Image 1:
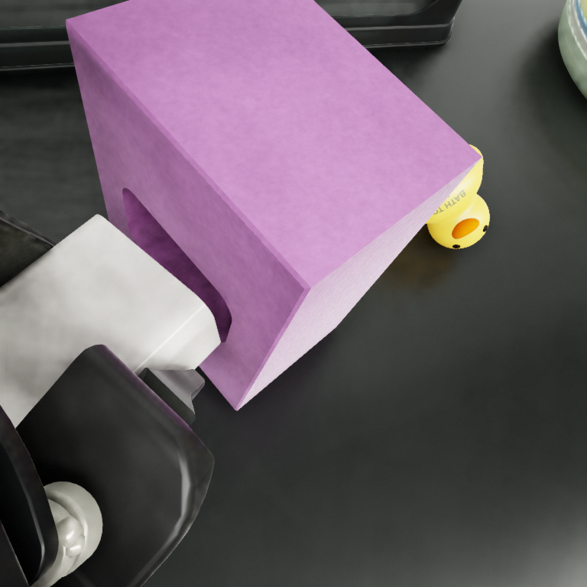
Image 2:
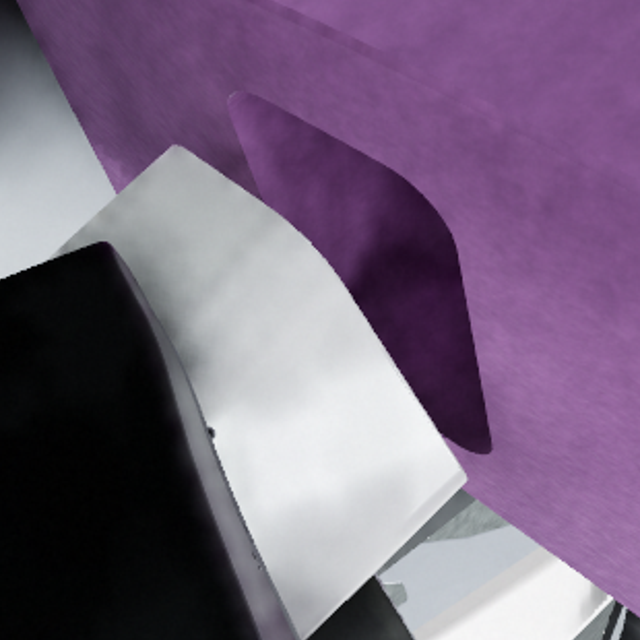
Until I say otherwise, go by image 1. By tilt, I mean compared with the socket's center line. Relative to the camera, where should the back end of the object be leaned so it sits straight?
Toward the camera
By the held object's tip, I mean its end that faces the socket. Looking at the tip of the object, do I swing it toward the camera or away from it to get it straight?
Away
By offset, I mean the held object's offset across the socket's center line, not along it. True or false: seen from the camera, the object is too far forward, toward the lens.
False
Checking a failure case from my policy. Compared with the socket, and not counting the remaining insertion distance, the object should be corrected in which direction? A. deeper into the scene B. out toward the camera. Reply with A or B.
B
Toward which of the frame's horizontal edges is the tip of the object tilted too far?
Toward the top edge
